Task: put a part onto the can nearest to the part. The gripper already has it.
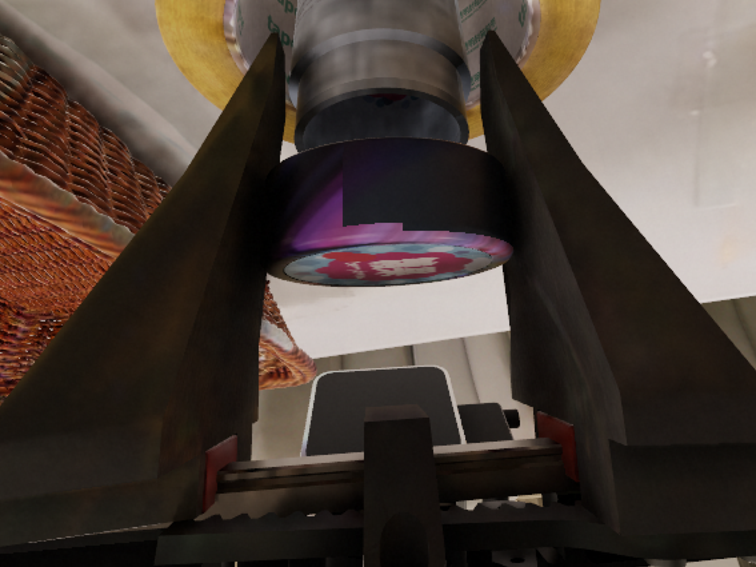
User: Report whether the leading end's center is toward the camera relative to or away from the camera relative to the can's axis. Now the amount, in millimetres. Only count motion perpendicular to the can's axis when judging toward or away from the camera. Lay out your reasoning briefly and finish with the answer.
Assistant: Leading end at (387, 182), can at (382, 141)
Gap along the axis ≈ 12.6 mm
Pushed straight on, it lands at (385, 132)
Its miss has a component of 8.6 px toward the camera
Scale that way ≈ 2.41 px/mm
Offset = 8.6 / 2.41 = 3.6 mm
Answer: 3.6 mm toward
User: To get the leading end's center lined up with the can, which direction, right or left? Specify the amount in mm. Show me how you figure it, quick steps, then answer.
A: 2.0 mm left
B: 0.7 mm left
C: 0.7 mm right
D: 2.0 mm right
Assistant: Leading end at (387, 182), can at (382, 141)
Gap along the axis ≈ 12.6 mm
Pushed straight on, it lands at (385, 132)
Its miss has a component of 3.2 px right
Scale that way ≈ 4.42 px/mm
Offset = 3.2 / 4.42 = 0.7 mm
Answer: B
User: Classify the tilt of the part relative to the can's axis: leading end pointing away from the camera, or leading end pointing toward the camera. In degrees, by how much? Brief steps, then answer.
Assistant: Leading end at (387, 182)
10 mm back along its center line: (388, 230)
If it were straight, that would be at (389, 227)
The difference has a component of 3.5 px away from the camera
At about 2.08 px/mm, that's 3.5 / 2.08 = 1.7 mm
Its rear end leans asin(1.7 / 10) = 10° that way, so its leading end points toward the camera
Answer: 10° toward
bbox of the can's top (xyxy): [294, 87, 469, 183]
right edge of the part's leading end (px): (503, 177)
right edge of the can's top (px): (469, 137)
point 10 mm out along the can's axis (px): (384, 180)
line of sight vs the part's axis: 71°
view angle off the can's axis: 57°
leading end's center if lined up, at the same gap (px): (384, 190)
